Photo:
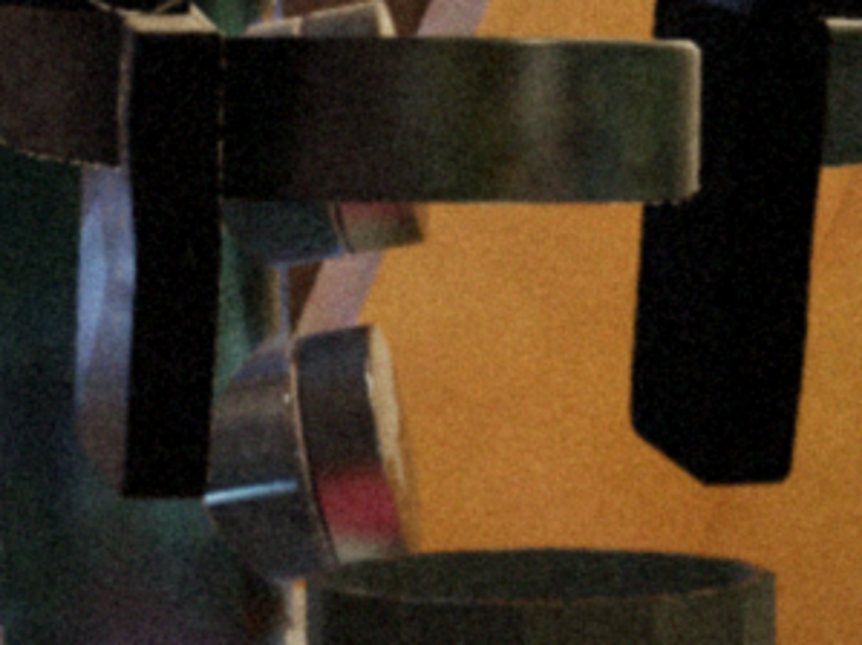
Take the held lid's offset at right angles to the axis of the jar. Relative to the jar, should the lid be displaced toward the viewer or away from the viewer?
Toward the viewer
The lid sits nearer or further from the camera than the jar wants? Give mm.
Further, 6.2 mm.
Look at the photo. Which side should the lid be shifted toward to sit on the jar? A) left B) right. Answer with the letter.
B
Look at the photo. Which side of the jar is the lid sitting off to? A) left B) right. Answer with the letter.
A
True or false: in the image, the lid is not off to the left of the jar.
False
